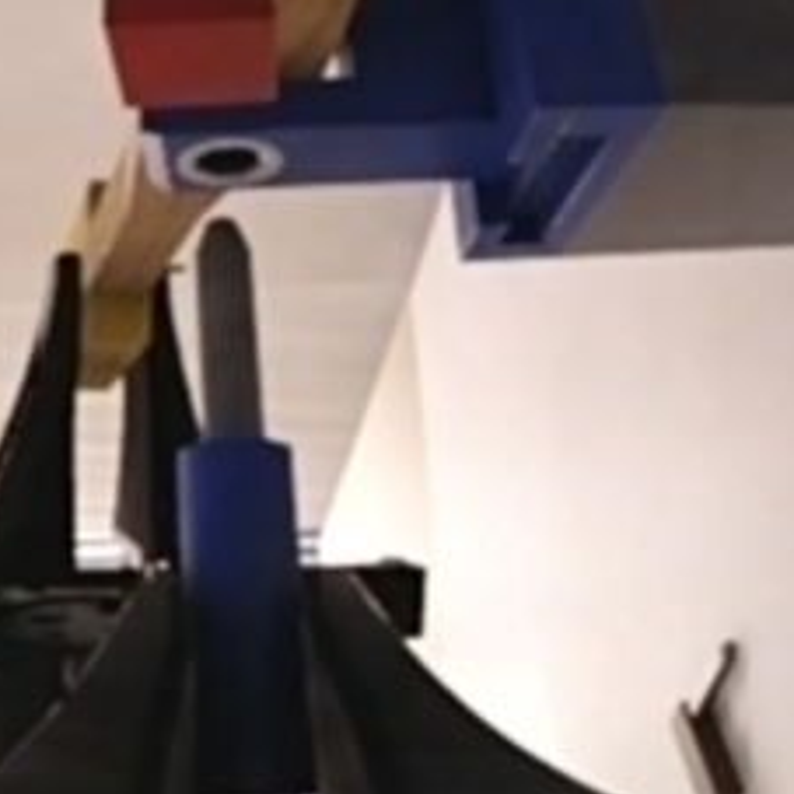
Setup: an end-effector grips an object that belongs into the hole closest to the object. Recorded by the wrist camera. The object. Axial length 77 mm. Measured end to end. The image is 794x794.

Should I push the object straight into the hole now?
No. Swing the object's tail end 11° to the far side, pivoting on its leading end. Move the object 2 mm right and 3 mm to the near side. Then slide it straight in.
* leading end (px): (221, 223)
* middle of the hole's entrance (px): (229, 162)
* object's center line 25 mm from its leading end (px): (231, 387)
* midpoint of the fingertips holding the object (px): (249, 643)
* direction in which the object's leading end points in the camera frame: [-0.04, -0.86, 0.50]
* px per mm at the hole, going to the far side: 3.0
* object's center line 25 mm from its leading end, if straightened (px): (230, 398)
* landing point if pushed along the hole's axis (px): (218, 171)
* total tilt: 11°
